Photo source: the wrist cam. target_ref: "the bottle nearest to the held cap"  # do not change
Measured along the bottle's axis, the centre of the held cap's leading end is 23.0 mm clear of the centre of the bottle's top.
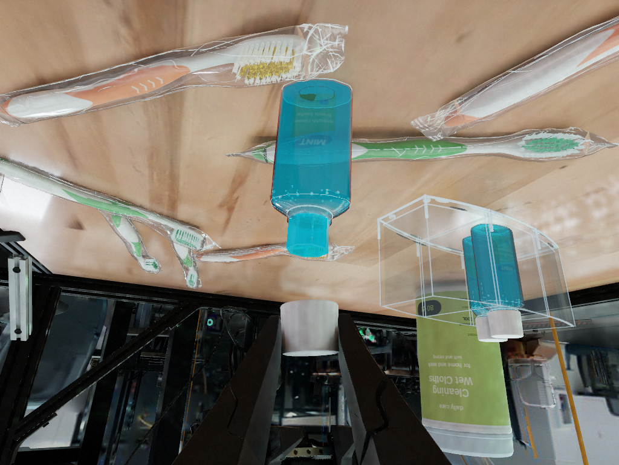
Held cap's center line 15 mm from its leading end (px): (310, 344)

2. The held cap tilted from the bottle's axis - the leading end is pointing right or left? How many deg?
Left, 5 degrees

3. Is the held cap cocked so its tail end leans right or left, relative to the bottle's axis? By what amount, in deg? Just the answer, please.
Right, 5 degrees
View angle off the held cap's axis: 78 degrees
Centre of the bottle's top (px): (307, 250)

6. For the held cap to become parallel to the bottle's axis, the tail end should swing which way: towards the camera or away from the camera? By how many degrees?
Away, 1 degree

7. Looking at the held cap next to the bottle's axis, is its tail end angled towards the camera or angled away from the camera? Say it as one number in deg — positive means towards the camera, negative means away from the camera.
+1
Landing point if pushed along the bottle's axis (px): (312, 251)

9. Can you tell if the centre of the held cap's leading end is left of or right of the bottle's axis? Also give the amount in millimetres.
Right, 2.1 mm

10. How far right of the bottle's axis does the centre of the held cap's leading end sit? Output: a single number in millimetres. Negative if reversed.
+2.1
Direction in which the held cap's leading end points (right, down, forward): [-0.04, -0.92, 0.39]
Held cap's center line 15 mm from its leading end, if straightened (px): (307, 344)
